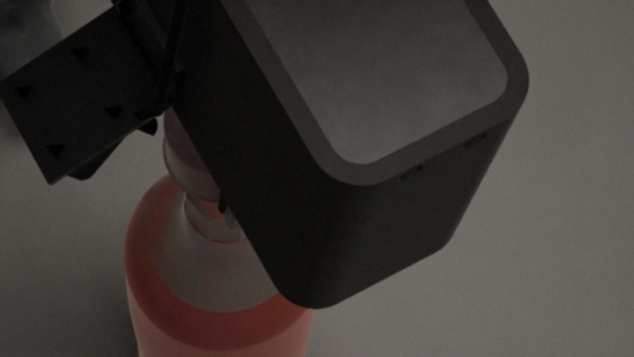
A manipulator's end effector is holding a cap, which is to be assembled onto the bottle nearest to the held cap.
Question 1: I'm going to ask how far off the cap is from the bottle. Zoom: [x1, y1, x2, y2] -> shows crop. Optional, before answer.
[100, 40, 340, 280]
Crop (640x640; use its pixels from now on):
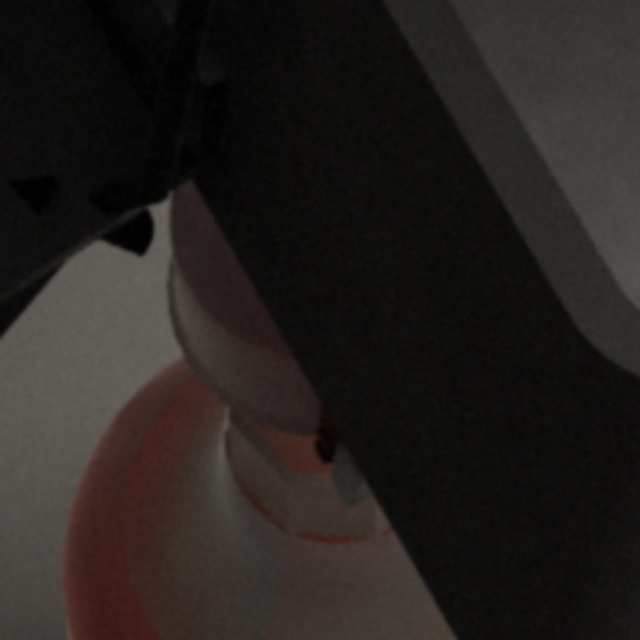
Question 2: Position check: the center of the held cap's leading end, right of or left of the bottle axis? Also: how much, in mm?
1 mm left
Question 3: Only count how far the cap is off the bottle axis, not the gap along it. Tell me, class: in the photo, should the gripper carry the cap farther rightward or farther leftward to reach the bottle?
It should carry it farther rightward.
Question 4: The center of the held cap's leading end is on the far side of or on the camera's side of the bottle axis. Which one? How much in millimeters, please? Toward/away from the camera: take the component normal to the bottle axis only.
1 mm to the far side
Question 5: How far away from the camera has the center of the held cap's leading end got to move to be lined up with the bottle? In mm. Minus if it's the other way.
-1
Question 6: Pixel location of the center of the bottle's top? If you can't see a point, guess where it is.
(339, 384)
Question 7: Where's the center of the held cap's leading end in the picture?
(324, 287)
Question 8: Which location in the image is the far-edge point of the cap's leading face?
(323, 139)
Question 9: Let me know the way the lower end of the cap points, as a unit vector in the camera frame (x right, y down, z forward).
[-0.03, 0.30, 0.95]
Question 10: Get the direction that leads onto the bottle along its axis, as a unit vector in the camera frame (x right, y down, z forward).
[-0.04, 0.30, 0.95]
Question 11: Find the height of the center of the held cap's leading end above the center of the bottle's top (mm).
29
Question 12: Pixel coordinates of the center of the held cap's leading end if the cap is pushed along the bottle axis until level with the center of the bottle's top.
(325, 373)
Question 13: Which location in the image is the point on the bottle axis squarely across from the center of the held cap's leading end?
(339, 299)
